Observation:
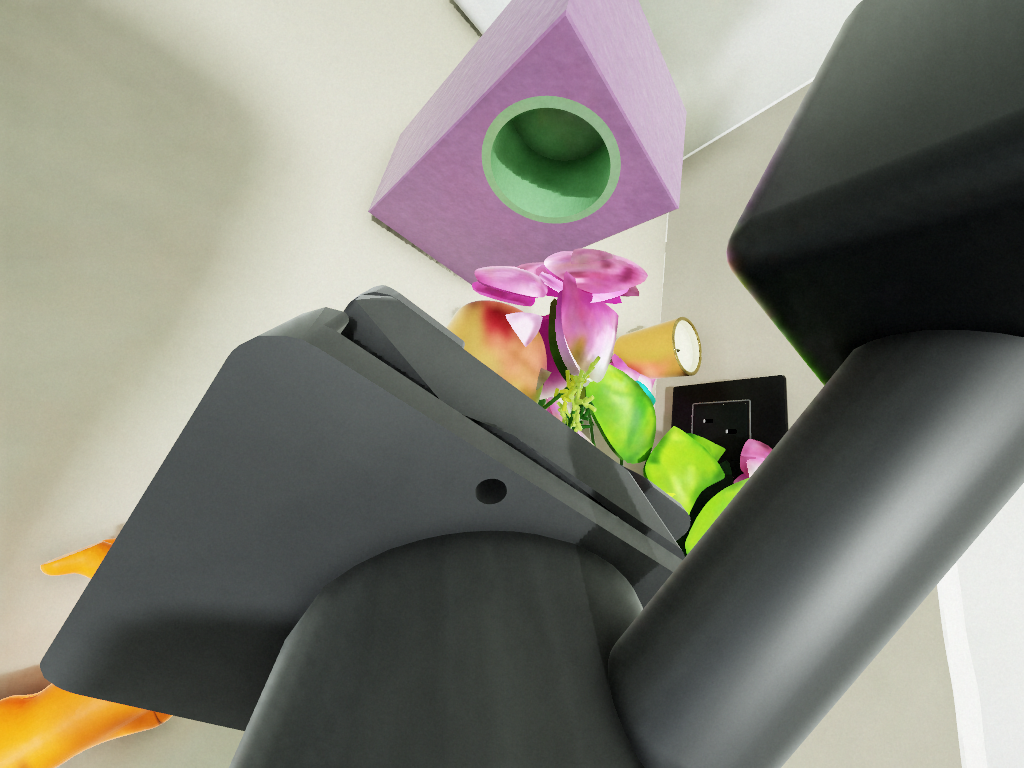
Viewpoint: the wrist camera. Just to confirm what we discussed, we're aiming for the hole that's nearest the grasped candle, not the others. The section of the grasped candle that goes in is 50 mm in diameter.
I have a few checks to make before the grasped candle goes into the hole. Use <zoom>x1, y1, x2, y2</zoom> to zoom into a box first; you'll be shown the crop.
<zoom>300, 80, 700, 480</zoom>
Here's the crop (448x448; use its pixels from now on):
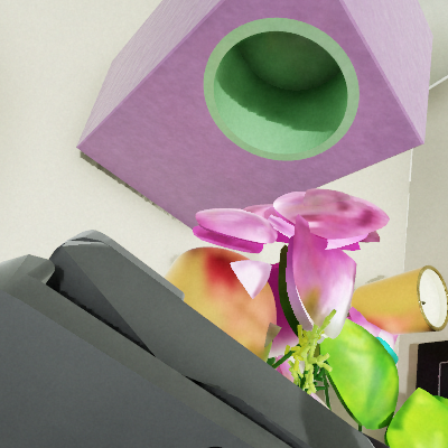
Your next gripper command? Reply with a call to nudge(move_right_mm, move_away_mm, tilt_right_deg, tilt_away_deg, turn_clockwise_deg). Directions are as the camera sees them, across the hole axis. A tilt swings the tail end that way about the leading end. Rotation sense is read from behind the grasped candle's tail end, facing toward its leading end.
nudge(2.9, -30.7, 9, 14, 0)
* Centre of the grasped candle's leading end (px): [227, 289]
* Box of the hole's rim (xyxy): [213, 31, 347, 153]
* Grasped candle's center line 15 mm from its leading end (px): [214, 317]
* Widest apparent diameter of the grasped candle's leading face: 116 px
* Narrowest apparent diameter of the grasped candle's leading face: 72 px
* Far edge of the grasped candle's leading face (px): [218, 320]
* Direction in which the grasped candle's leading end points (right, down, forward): [0.32, -0.78, 0.53]
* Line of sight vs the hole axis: 41°
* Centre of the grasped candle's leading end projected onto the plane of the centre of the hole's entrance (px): [258, 158]
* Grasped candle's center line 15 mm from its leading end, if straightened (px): [219, 323]
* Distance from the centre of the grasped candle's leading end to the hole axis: 30.9 mm
